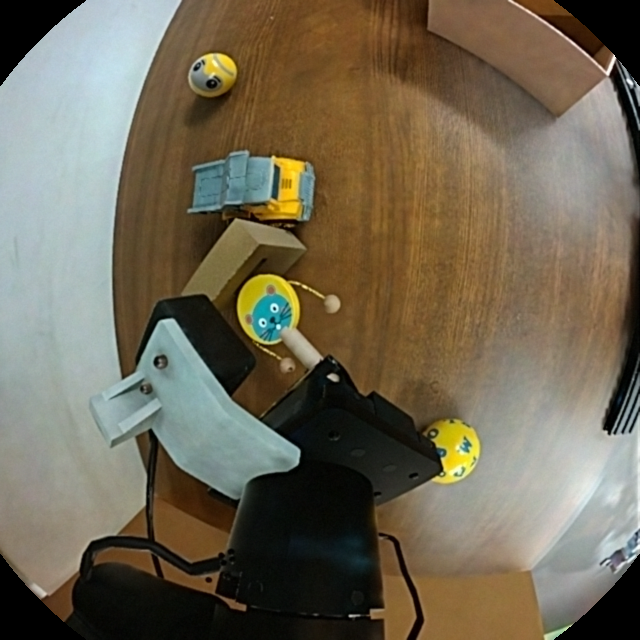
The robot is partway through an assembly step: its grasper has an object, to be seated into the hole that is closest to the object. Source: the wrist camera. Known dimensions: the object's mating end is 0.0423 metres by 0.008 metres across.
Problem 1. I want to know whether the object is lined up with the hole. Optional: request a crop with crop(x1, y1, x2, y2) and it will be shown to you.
crop(170, 230, 340, 400)
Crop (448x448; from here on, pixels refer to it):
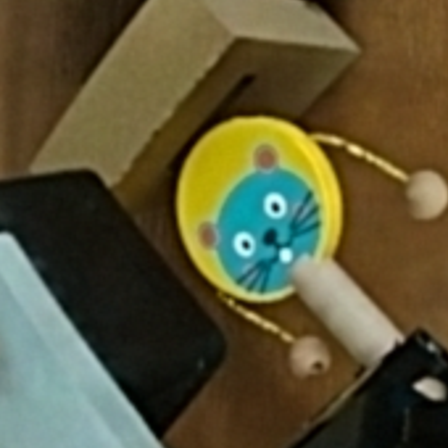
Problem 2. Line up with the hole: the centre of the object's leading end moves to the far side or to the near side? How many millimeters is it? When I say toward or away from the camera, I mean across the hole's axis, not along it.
Unclear from this view: somewhere between 6.0 mm to the near side and 5.0 mm to the far side. I'd look again from closer, or from another side.
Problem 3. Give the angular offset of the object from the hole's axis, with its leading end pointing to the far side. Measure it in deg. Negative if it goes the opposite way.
7.7
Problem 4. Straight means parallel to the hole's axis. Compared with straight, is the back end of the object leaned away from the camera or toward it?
Toward the camera
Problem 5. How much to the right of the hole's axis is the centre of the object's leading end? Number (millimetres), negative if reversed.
-5.0
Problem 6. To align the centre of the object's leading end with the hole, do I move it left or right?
right
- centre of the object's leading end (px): (200, 148)
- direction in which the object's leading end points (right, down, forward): [-0.68, -0.71, 0.16]
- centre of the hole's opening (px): (205, 127)
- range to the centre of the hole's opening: 21.2 cm
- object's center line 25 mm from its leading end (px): (253, 208)
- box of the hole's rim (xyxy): [156, 74, 258, 179]
